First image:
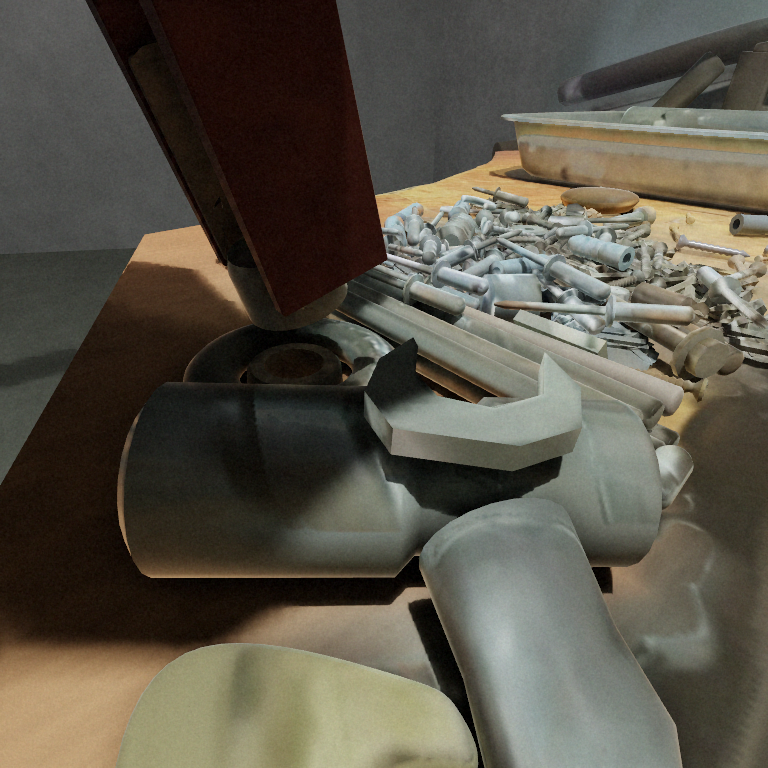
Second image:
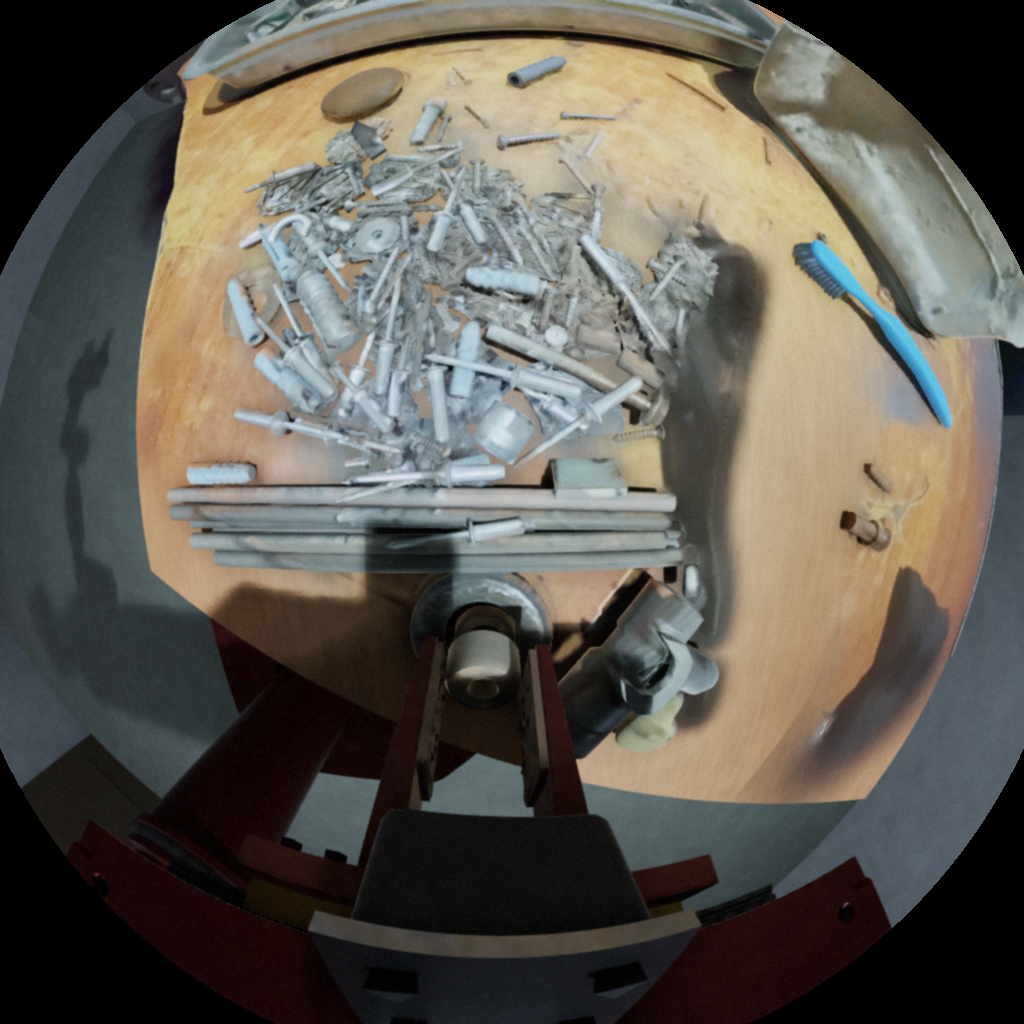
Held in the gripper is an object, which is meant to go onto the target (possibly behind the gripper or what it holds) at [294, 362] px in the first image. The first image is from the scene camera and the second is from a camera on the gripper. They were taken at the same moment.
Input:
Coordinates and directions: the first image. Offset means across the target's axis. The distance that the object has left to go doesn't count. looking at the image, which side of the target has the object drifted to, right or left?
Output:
right
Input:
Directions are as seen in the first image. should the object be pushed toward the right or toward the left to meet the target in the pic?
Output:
toward the left
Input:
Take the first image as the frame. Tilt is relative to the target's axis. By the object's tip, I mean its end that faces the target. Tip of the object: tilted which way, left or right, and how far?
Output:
15° to the right
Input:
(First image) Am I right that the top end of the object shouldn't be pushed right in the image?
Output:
No
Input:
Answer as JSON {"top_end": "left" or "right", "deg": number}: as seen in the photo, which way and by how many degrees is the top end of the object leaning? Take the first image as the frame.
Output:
{"top_end": "left", "deg": 15}
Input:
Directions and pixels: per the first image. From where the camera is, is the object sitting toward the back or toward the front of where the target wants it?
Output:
back
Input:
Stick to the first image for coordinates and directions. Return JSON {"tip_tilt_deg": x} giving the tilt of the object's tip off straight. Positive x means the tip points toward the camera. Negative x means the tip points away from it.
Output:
{"tip_tilt_deg": -8}
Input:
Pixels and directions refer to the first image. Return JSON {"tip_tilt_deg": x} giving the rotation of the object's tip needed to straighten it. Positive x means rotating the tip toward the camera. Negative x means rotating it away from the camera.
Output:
{"tip_tilt_deg": 8}
